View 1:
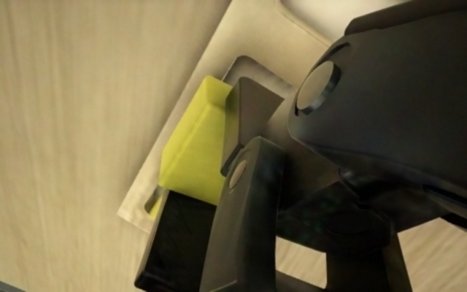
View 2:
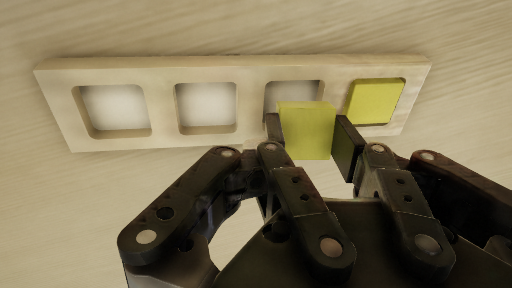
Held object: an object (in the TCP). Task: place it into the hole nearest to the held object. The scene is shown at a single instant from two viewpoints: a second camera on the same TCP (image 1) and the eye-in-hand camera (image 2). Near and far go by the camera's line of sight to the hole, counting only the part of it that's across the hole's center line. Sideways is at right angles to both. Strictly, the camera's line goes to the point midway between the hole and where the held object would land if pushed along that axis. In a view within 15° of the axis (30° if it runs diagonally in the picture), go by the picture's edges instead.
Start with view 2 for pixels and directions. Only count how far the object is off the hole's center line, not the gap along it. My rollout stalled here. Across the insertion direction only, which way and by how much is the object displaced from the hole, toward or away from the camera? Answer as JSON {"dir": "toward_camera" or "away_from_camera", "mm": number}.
{"dir": "away_from_camera", "mm": 8.4}
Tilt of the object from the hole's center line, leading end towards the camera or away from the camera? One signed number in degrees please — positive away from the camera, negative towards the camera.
+19
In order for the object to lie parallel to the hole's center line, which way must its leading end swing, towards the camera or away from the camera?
towards
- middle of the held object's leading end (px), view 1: (226, 133)
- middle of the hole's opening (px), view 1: (257, 124)
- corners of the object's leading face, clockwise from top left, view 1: (206, 72), (293, 116), (242, 181), (161, 150)
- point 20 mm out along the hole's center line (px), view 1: (245, 157)
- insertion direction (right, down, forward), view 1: [0.24, -0.52, 0.82]
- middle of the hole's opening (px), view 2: (292, 107)
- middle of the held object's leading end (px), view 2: (300, 125)
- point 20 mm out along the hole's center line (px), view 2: (300, 127)
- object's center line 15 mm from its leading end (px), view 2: (305, 134)
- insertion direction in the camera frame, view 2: [-0.14, -0.65, 0.75]
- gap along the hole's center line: 8.9 mm
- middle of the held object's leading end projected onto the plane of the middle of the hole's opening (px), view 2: (296, 117)
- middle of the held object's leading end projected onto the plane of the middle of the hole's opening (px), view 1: (233, 120)
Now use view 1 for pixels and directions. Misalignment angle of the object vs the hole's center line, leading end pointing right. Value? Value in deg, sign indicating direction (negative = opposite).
-19
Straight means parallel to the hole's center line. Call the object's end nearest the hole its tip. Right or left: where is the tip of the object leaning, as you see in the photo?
left
